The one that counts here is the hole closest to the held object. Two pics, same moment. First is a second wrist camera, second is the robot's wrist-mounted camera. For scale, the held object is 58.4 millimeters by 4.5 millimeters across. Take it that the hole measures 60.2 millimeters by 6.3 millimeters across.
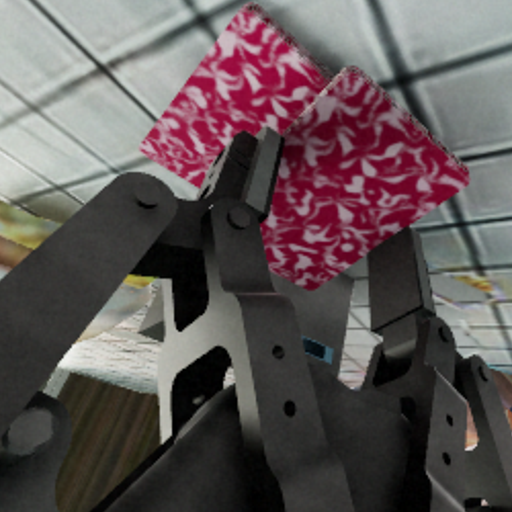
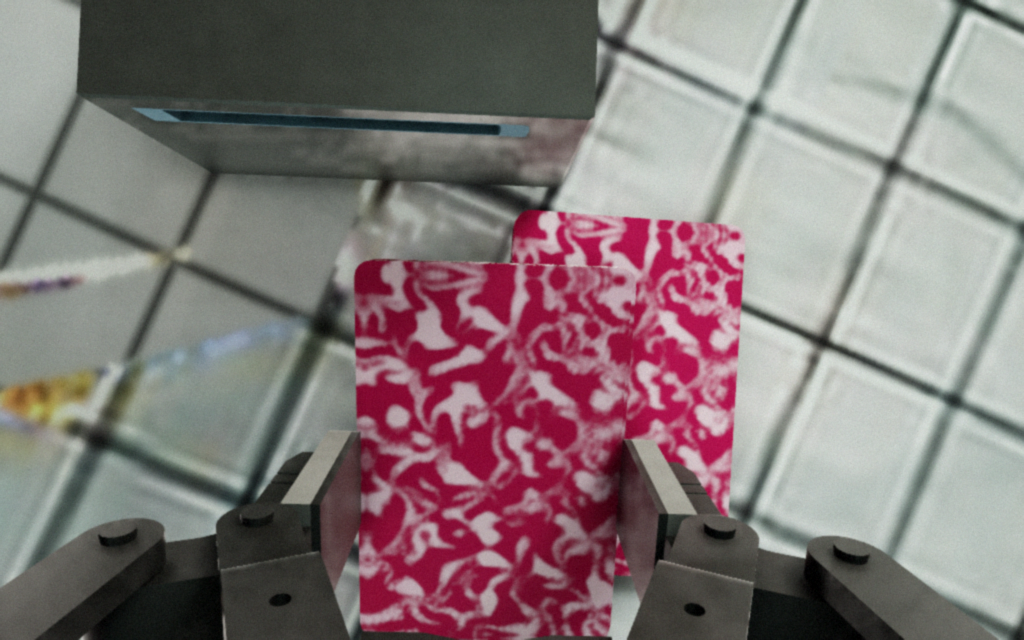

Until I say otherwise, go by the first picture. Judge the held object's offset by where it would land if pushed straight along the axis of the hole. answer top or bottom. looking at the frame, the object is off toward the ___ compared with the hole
top
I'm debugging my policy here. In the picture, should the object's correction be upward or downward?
Downward
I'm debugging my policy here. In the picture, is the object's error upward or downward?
Upward
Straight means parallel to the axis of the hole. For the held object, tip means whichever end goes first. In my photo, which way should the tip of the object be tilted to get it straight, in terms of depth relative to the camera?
Away from the camera
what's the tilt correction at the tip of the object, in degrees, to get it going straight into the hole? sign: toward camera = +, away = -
-9°
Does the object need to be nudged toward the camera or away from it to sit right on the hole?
Away from it
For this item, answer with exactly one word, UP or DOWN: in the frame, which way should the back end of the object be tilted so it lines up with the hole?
DOWN
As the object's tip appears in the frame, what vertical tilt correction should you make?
Tip tilted up
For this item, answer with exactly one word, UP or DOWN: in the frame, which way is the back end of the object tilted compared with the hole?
UP
